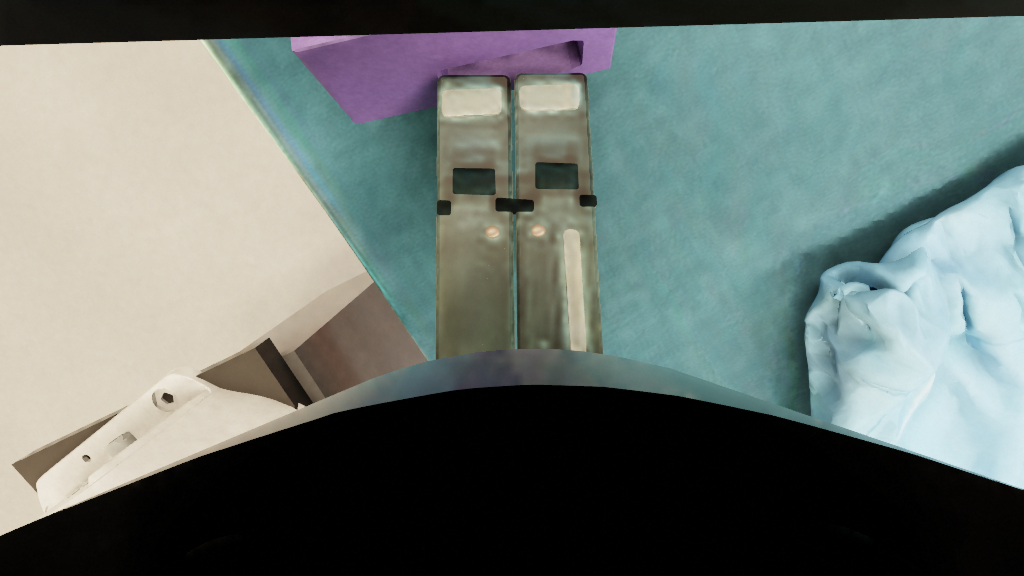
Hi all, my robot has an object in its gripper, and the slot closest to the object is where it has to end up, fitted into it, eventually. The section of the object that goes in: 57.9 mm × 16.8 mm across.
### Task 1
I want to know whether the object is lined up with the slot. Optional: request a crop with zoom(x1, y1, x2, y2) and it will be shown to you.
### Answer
zoom(290, 10, 700, 420)
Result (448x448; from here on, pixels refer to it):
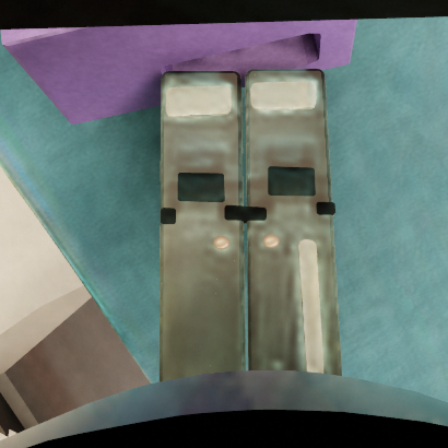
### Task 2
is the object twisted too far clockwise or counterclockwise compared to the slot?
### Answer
clockwise
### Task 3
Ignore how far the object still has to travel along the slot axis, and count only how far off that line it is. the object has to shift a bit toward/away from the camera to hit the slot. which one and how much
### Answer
away, 2.5 mm
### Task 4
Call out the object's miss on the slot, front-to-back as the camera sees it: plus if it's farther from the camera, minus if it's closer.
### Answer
-2.5 mm
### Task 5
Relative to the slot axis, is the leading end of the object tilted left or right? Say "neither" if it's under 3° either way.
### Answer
Right
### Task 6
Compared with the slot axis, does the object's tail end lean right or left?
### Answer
Left
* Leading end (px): (242, 80)
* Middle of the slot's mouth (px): (241, 64)
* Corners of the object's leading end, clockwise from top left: (162, 68), (323, 65), (317, 90), (168, 93)
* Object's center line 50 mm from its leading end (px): (244, 211)
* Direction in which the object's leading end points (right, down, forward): [-0.01, -0.98, 0.17]
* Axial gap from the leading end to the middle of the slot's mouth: 8.0 mm
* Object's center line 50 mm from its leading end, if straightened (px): (267, 209)
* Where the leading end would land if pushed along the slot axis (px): (239, 60)
